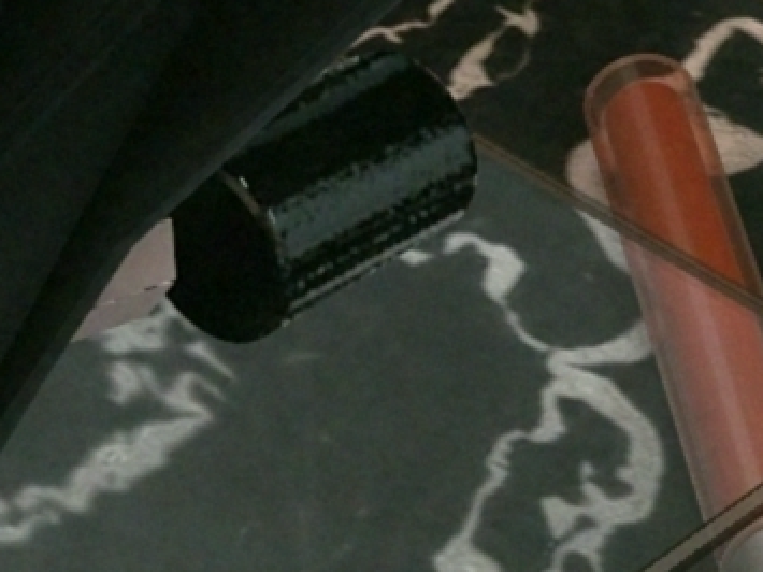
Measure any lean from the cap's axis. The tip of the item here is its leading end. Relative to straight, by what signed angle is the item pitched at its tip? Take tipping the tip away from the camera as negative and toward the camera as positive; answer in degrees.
-7°

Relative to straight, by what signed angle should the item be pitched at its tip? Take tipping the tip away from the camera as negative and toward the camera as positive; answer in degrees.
+7°

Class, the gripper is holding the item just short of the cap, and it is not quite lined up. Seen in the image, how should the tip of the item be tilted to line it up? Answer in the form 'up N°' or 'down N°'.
up 7°

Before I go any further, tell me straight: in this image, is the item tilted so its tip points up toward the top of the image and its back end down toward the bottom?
No

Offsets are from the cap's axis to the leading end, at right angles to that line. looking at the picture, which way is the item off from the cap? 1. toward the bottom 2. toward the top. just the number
2
